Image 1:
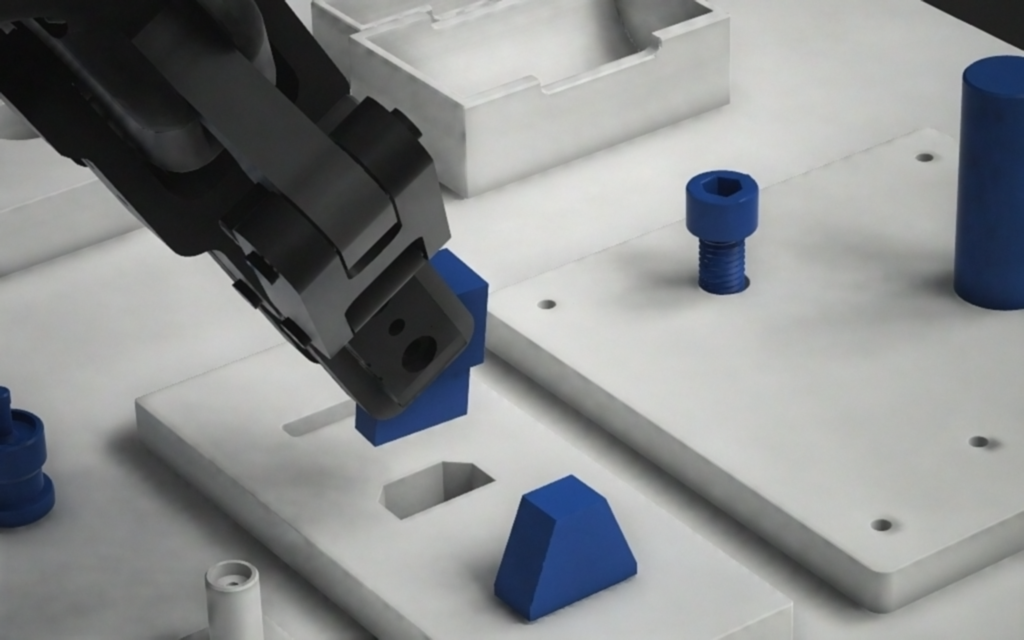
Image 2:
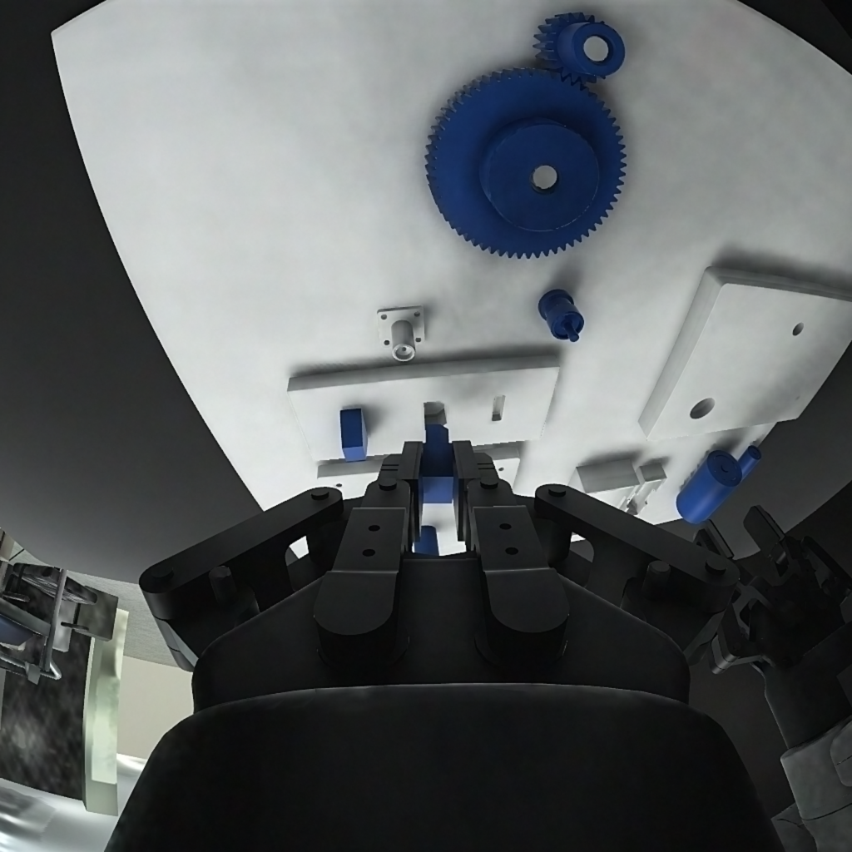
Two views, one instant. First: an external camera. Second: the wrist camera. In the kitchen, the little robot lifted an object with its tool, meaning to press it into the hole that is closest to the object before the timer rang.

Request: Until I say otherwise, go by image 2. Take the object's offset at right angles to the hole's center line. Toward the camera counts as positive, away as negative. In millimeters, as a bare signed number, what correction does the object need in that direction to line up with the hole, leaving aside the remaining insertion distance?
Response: -5.2
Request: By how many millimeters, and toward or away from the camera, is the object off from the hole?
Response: 5.2 mm toward the camera.
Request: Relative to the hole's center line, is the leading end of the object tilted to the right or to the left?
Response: Right
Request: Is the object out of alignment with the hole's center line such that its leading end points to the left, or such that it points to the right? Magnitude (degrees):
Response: 6.1° right
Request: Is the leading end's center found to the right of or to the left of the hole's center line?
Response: Left
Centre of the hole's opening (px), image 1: (430, 486)
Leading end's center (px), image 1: (405, 415)
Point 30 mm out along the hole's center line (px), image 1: (423, 327)
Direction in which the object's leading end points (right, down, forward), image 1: [-0.06, 0.83, 0.56]
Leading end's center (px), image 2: (436, 437)
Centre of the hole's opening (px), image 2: (435, 416)
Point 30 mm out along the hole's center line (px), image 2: (444, 471)
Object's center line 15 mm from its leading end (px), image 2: (437, 468)
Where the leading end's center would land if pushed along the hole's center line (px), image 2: (432, 408)
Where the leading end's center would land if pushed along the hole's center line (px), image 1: (409, 500)
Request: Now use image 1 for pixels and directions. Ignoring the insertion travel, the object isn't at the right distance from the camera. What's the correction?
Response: Move it farther from the camera.
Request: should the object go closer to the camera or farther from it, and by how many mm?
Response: farther from the camera, 4.0 mm
